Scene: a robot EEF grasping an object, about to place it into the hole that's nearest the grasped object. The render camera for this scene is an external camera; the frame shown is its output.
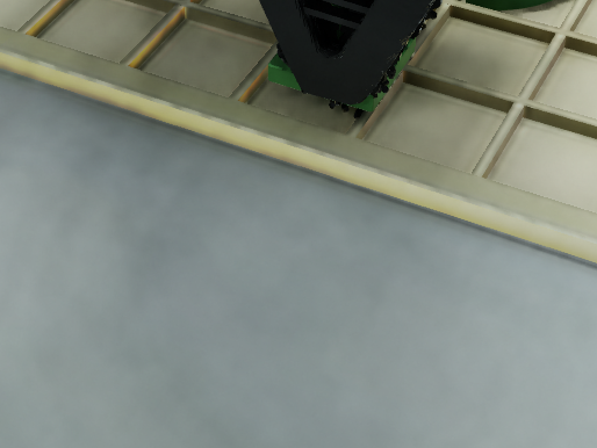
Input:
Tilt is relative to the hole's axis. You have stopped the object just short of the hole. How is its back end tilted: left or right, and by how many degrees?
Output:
Right, 2°
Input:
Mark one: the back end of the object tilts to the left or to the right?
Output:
right
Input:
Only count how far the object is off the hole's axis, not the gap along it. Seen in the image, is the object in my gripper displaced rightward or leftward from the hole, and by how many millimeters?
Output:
Rightward, 5.8 mm
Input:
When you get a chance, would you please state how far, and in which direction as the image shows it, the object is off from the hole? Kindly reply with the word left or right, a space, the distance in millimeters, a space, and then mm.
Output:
right 5.8 mm
